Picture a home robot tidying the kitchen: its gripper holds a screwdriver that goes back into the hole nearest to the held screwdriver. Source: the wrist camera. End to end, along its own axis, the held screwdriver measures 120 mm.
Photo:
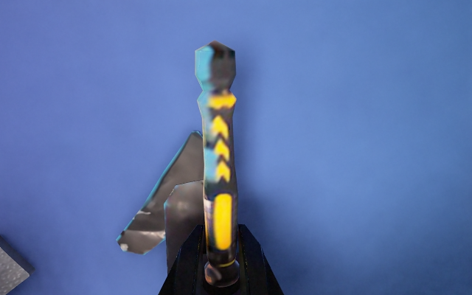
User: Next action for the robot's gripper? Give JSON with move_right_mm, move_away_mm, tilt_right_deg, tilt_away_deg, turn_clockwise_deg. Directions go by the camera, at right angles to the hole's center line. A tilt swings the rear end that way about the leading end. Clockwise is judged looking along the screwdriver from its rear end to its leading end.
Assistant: {"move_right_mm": -0.1, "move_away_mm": 2.8, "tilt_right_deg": -1, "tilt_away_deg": -2, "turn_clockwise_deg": 0}
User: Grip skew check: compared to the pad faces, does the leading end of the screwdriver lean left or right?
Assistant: right
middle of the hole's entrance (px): [222, 282]
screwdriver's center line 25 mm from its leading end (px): [221, 241]
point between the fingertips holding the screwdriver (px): [221, 226]
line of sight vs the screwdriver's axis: 40 degrees
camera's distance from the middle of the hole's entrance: 17.0 cm
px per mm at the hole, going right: 1.8
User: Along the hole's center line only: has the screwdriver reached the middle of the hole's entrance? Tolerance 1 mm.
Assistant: no
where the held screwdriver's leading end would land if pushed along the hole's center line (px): [222, 286]
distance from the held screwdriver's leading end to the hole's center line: 2.8 mm
